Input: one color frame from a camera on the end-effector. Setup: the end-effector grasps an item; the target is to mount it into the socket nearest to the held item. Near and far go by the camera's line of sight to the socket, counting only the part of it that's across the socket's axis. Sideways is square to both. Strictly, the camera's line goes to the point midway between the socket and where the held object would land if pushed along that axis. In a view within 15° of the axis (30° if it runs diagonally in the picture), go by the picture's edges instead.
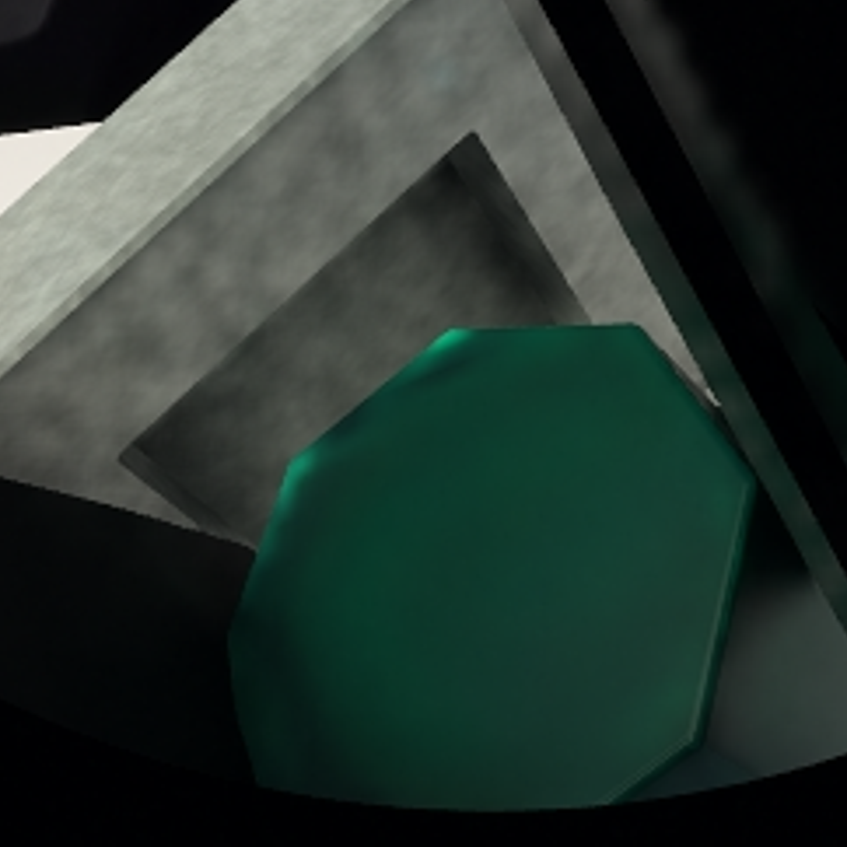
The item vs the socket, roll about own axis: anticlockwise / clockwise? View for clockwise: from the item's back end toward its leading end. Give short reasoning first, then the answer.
Across its leading end, its midline runs from (426, 565) to (595, 428)
Matched to the socket, that would run from (417, 558) to (603, 436)
So it's rolled about 9° anticlockwise
Answer: anticlockwise
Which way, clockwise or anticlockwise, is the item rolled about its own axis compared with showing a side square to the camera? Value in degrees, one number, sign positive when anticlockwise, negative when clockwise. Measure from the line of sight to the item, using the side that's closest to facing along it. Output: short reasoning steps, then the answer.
Across its leading end, its midline runs from (426, 565) to (595, 428)
Square to the camera, that would run from (412, 552) to (607, 444)
So it's rolled about 16° anticlockwise
Answer: +16
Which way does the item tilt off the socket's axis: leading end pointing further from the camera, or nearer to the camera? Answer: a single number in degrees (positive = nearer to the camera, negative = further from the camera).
-3
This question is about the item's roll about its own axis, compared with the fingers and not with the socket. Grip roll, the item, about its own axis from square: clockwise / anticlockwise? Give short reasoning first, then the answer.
Across its leading end, its midline runs from (426, 565) to (595, 428)
Square in the fingers, that would run from (418, 559) to (602, 435)
So it's rolled about 8° anticlockwise
Answer: anticlockwise
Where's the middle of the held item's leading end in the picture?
(509, 498)
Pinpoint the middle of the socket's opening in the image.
(411, 419)
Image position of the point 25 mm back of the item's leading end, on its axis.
(645, 744)
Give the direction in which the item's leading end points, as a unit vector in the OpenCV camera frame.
[-0.37, -0.62, 0.69]
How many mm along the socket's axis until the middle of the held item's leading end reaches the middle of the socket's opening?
14.5 mm
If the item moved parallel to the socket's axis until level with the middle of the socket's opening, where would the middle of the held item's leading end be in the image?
(416, 409)
